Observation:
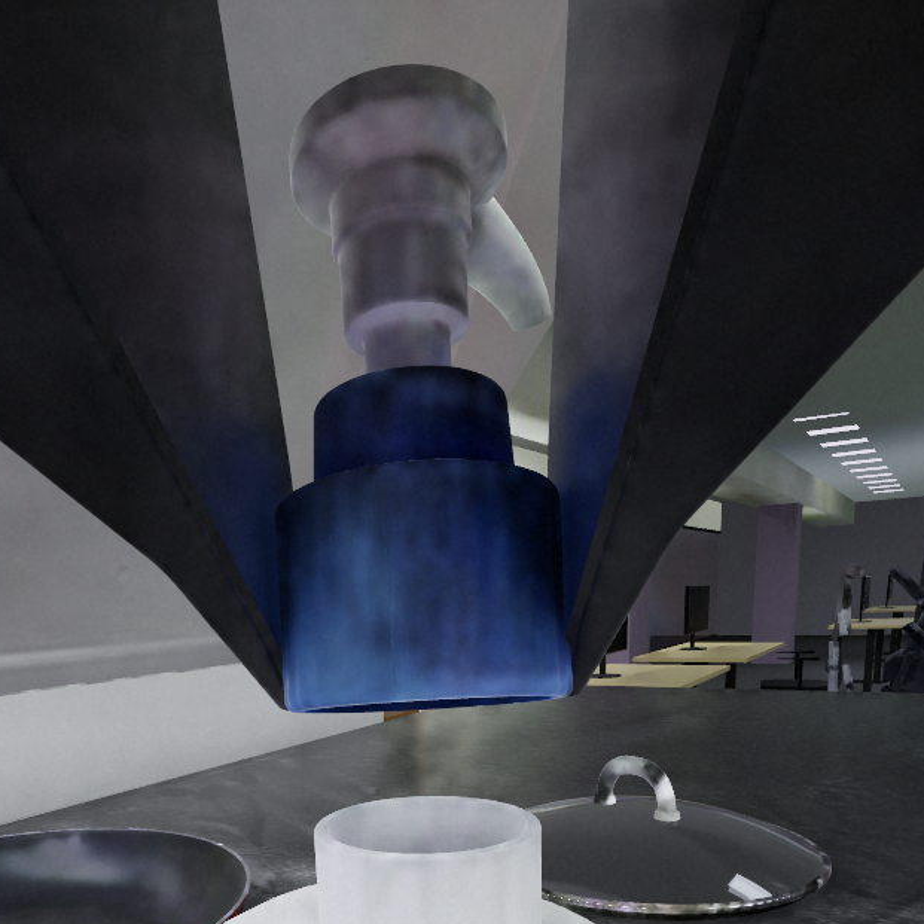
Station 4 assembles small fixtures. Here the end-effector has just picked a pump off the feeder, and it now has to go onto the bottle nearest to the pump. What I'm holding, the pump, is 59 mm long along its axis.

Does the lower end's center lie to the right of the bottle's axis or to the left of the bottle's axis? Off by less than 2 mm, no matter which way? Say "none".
none
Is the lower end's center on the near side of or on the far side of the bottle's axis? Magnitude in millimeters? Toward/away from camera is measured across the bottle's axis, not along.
Near side, 5.3 mm
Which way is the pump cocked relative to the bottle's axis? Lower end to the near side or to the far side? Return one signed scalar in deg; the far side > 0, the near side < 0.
-10
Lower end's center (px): [427, 705]
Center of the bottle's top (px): [426, 822]
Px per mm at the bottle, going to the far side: 2.3
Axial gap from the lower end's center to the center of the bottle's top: 14.5 mm
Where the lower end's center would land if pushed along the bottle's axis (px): [431, 835]
